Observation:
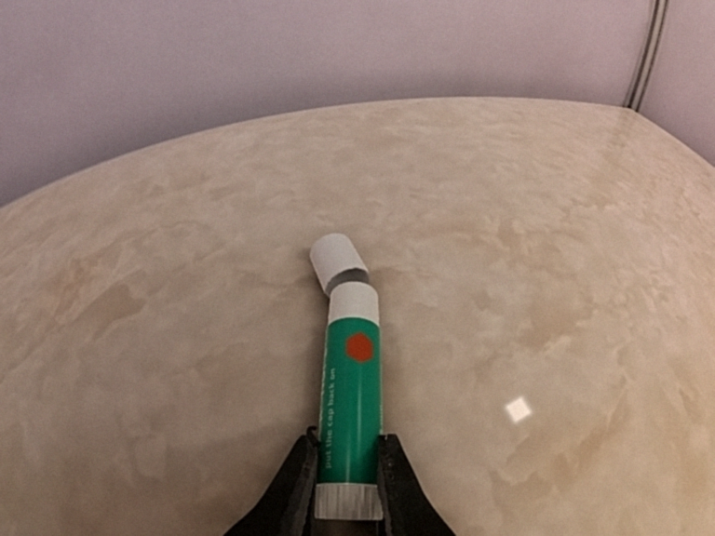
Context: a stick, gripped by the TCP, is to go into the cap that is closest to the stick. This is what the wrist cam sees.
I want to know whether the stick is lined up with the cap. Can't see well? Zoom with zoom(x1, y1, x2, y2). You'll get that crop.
zoom(270, 230, 530, 490)
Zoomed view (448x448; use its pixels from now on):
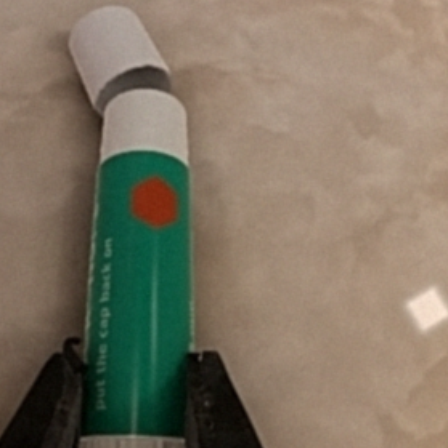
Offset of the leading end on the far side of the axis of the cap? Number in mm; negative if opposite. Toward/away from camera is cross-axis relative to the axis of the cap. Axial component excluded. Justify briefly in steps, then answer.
Leading end at (145, 114), cap at (134, 95)
Gap along the axis ≈ 7.5 mm
Pushed straight in, it lands at (133, 90)
Its miss has a component of 4.9 px to the near side
Scale that way ≈ 2.67 px/mm
Offset = 4.9 / 2.67 = 1.8 mm
Answer: -1.8
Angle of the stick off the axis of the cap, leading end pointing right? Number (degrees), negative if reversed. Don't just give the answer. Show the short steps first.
Leading end at (145, 114)
50 mm back along its center line: (139, 337)
If it were straight, that would be at (248, 315)
The difference has a component of 105.5 px left
At about 5.64 px/mm, that's 105.5 / 5.64 = 18.7 mm
Its rear end leans asin(18.7 / 50) = 22° that way, so its leading end points right
Answer: 22
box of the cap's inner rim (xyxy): [97, 66, 171, 122]
